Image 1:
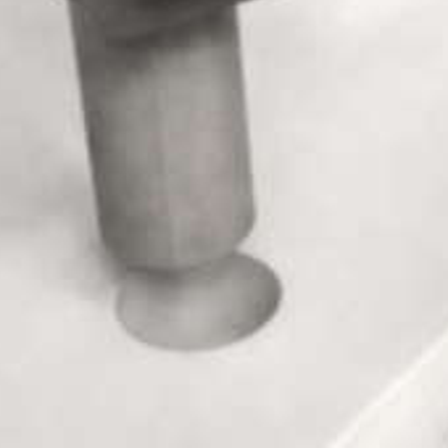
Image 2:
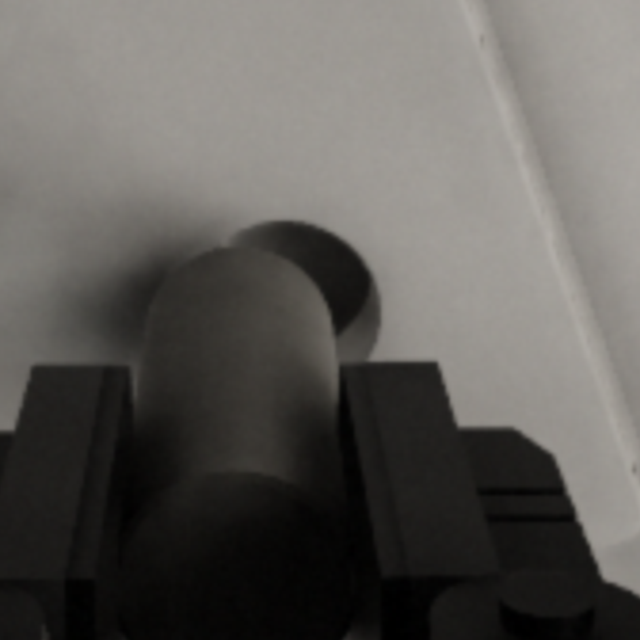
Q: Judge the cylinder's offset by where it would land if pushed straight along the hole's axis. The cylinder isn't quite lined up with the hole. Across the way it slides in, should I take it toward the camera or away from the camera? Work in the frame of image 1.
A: toward
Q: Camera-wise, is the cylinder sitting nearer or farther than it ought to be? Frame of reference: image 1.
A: farther
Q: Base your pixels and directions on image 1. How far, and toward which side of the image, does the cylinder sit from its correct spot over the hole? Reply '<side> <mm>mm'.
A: left 1mm
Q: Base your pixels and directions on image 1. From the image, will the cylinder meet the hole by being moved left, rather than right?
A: No
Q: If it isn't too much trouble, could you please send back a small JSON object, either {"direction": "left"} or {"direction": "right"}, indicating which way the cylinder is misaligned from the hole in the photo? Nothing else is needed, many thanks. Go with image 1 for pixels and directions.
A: {"direction": "left"}
